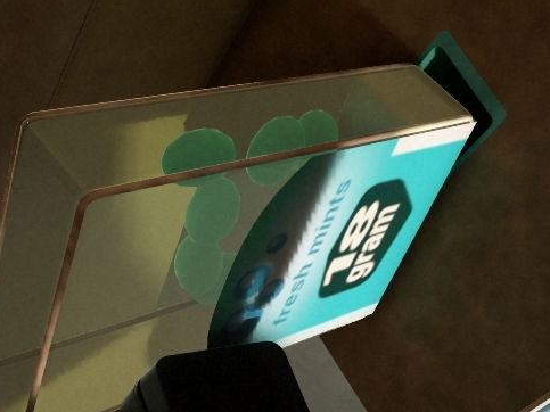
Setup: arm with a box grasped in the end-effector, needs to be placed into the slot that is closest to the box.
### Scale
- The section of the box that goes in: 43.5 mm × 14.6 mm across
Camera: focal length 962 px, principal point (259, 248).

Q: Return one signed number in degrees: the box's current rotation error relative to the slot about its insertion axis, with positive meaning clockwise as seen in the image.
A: -14
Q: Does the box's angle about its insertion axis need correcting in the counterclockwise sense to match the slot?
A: No.
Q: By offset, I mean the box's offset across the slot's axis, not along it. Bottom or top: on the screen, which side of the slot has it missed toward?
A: bottom
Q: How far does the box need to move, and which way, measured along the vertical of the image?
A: 4.2 mm toward the top
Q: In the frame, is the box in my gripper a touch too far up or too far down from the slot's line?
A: down
